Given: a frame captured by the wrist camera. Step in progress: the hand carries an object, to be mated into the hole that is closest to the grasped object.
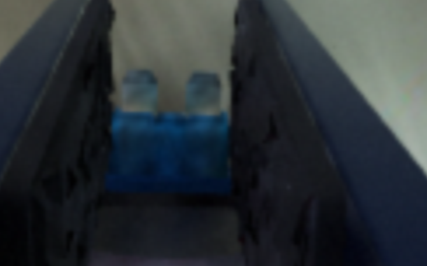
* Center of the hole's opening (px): (170, 194)
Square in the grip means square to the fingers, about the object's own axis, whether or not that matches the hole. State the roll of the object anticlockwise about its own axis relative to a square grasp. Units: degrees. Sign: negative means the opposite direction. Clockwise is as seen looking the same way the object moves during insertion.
-1
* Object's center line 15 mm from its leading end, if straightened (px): (172, 87)
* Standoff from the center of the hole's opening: 0.17 cm
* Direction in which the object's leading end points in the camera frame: [-0.05, 0.93, 0.36]
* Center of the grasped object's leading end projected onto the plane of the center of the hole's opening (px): (168, 194)
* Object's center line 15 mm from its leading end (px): (171, 95)
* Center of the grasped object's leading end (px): (169, 183)
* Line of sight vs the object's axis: 57 deg
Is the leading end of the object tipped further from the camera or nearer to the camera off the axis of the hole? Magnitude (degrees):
Further, 14 deg
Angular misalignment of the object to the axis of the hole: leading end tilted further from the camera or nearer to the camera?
Further
